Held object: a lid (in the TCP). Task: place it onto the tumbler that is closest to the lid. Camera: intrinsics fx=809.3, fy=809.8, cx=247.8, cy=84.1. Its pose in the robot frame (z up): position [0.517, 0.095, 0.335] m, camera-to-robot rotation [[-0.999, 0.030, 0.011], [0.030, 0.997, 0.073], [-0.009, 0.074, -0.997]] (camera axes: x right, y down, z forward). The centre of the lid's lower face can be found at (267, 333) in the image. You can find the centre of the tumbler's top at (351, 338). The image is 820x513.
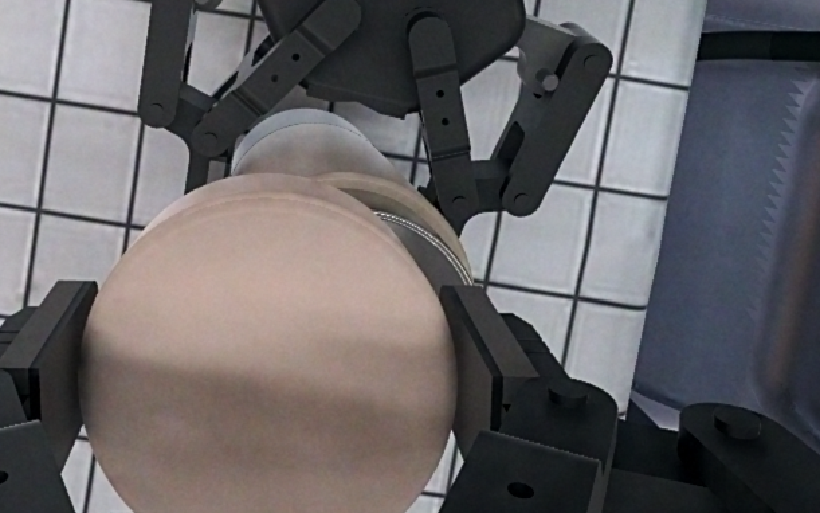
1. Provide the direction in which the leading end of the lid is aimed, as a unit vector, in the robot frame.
[-0.02, 0.05, -1.00]

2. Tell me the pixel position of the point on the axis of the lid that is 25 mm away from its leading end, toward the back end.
(266, 384)

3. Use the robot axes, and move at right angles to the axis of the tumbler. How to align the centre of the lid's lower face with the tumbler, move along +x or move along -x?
-x

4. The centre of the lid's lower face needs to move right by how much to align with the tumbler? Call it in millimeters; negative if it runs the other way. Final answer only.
16.7

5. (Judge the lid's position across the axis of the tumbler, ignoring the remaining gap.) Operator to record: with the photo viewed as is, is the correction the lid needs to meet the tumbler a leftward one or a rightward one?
Rightward

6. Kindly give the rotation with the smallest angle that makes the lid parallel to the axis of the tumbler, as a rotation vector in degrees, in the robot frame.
[-3, -1, 0]

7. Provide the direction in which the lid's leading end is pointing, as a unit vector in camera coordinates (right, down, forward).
[0.03, -0.02, 1.00]

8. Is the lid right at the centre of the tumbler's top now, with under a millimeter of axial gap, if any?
No

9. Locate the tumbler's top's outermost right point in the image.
(485, 315)

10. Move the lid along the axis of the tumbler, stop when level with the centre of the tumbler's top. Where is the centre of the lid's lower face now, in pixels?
(266, 311)

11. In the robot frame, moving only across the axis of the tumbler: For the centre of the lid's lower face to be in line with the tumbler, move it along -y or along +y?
+y

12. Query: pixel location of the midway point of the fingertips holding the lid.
(267, 334)

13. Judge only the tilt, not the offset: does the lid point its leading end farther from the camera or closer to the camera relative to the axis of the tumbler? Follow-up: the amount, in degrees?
Farther, 3.0°

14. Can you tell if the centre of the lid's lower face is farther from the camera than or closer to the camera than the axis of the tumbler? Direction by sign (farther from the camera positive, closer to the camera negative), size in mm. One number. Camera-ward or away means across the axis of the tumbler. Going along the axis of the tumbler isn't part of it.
-8.8

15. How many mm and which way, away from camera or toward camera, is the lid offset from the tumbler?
8.8 mm toward the camera.

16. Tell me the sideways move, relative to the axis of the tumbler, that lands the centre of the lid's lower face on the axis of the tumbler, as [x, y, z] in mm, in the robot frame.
[-17.8, 6.3, 0.0]

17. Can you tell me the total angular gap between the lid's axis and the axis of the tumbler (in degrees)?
3.2°
